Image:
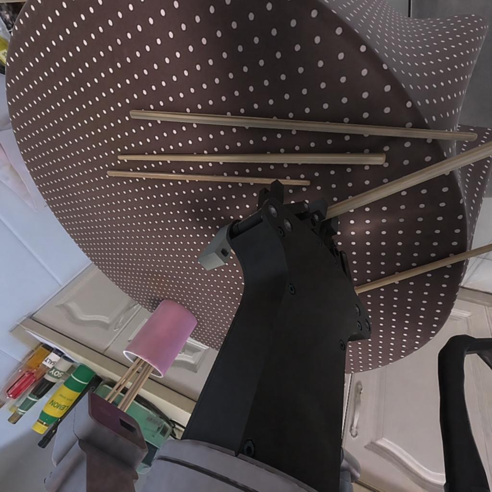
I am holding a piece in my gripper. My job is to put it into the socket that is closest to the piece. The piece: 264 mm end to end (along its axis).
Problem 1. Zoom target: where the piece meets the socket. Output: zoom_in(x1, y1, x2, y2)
zoom_in(190, 210, 290, 310)
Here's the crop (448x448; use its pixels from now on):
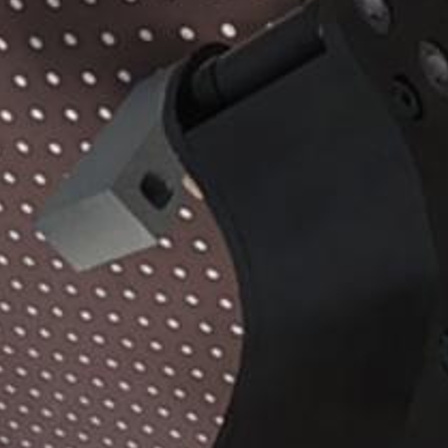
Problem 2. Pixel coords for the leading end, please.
[194, 182]
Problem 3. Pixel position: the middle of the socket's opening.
[157, 188]
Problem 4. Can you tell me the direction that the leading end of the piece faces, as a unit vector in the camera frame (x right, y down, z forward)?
[-0.63, 0.25, 0.73]
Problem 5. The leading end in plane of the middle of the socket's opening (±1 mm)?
no
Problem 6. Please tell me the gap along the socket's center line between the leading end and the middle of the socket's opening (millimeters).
13.9 mm
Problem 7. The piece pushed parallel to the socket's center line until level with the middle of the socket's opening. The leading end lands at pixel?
[153, 198]
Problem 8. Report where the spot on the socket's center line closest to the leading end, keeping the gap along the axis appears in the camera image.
[197, 172]
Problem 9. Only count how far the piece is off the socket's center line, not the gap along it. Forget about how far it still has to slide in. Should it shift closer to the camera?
No
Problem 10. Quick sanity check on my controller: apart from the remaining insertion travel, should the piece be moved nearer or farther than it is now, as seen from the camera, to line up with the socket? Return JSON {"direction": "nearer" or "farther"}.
{"direction": "farther"}
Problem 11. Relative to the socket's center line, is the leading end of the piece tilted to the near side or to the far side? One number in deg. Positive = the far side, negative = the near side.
4
